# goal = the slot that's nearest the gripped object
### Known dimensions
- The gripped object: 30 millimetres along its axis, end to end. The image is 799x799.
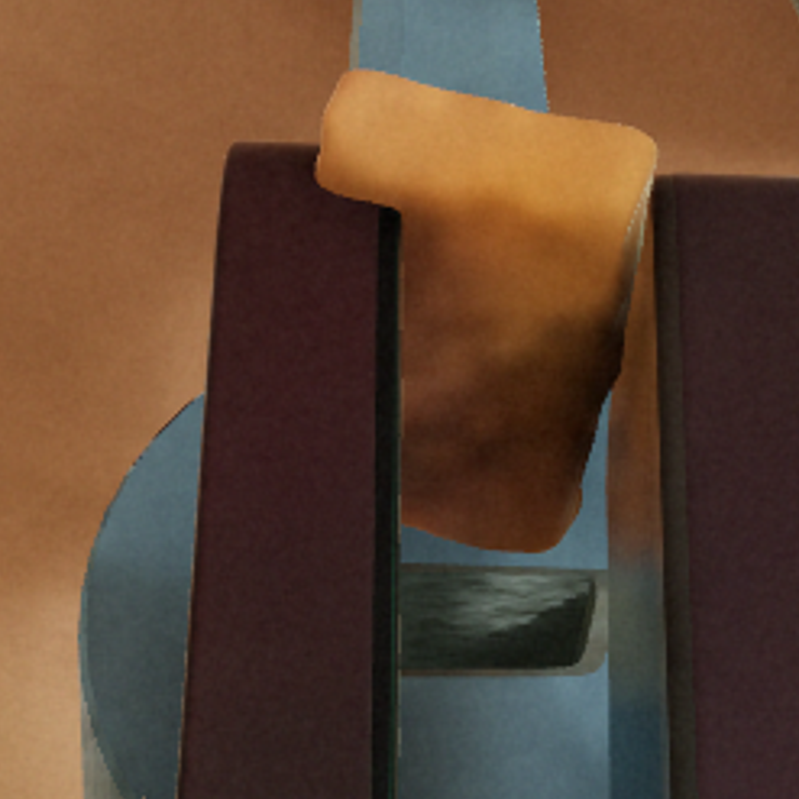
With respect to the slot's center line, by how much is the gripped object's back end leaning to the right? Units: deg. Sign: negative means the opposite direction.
-1
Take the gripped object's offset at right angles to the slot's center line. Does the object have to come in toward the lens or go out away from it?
out
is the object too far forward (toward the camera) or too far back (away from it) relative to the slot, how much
too far forward, 2.4 mm
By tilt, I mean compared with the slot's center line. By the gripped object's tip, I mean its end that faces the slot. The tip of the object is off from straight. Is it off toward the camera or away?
away
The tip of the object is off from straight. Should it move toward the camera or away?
toward
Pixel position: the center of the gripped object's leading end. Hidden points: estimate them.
(444, 512)
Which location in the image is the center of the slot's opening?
(464, 621)
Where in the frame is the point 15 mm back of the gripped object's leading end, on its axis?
(464, 340)
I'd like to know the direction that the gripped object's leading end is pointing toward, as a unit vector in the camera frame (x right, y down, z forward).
[-0.04, 0.55, 0.83]
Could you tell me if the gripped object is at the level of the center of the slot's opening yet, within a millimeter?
No
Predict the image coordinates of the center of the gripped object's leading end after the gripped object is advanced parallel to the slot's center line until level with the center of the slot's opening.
(421, 658)
